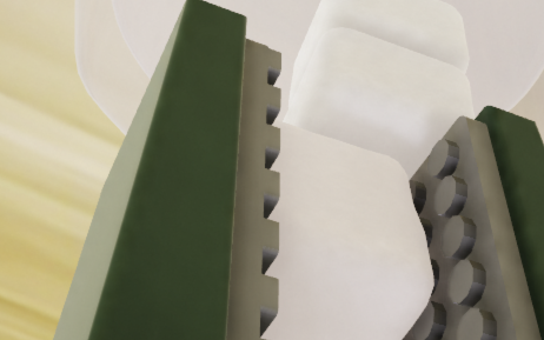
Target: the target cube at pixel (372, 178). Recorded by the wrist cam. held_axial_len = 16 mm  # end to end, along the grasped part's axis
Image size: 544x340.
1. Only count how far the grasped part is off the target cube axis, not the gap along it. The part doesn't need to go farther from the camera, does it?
Yes, it does.
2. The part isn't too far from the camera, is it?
No, it isn't.
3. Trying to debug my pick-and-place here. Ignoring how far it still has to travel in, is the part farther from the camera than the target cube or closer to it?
Closer
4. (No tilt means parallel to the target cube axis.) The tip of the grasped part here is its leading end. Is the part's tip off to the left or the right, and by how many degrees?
The left, 7°
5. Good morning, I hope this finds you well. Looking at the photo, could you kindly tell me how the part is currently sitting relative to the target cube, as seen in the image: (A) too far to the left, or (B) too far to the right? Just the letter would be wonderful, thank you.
A
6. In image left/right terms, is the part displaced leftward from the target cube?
Yes
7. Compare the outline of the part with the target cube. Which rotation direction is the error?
Clockwise
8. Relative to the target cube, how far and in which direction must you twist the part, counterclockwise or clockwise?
Twist it 3° counterclockwise.
